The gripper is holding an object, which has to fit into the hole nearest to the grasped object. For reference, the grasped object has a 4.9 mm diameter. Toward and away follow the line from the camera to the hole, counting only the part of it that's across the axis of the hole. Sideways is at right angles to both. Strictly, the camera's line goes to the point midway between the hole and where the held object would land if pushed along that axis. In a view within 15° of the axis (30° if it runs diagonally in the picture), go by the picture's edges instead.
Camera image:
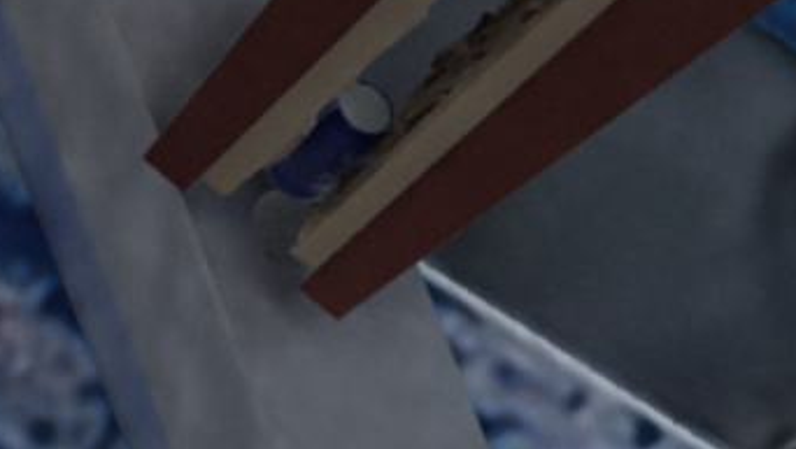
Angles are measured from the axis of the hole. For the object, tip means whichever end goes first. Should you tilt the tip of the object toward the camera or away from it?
toward

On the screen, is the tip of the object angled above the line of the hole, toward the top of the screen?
No

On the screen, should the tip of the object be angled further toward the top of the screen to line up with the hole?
Yes

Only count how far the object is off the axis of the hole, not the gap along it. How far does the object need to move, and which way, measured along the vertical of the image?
3.4 mm toward the bottom

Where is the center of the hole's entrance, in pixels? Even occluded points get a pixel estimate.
[293, 232]

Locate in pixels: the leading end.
[295, 172]

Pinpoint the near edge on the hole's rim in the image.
[264, 251]

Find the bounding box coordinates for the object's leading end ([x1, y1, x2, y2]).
[261, 140, 328, 204]

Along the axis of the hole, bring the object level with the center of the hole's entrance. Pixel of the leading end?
[276, 184]
